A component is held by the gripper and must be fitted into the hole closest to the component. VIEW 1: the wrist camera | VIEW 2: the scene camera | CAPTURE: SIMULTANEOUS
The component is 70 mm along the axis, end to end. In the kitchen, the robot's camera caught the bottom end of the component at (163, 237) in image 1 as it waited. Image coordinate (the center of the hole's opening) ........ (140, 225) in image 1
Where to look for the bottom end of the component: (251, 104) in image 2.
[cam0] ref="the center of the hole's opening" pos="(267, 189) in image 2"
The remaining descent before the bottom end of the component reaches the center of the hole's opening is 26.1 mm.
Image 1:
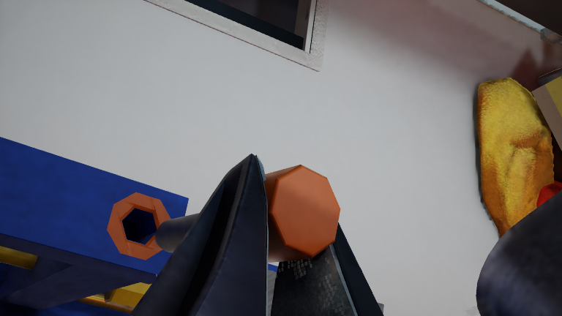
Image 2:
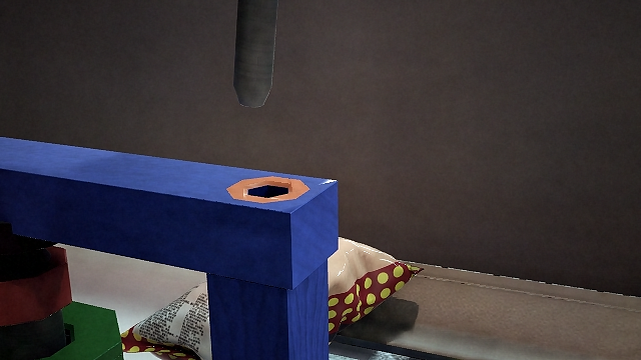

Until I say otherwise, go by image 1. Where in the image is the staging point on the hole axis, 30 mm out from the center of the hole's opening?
(172, 210)
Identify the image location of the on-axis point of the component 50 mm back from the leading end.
(257, 219)
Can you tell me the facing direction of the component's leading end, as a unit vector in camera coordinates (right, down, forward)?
[-0.61, 0.18, 0.77]
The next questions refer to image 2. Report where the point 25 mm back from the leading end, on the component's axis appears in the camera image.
(257, 8)
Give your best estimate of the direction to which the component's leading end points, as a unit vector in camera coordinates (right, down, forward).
[-0.10, 0.92, 0.38]
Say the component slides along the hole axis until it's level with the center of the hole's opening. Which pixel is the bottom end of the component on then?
(255, 197)
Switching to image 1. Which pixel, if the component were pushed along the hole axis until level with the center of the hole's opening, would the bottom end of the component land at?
(136, 248)
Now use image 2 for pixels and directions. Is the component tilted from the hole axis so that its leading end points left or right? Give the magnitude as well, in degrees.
Left, 6.0°
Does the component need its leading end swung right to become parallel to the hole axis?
Yes
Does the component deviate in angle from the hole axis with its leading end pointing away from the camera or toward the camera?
Away
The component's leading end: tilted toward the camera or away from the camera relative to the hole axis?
Away
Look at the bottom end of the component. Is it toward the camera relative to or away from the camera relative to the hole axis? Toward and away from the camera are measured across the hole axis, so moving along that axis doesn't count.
Toward
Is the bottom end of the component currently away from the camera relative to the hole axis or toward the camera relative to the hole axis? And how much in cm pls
Toward, 0.7 cm
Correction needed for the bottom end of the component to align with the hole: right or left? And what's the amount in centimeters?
Right, 0.4 cm
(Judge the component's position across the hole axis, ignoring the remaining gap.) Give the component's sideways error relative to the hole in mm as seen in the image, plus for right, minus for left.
-4 mm
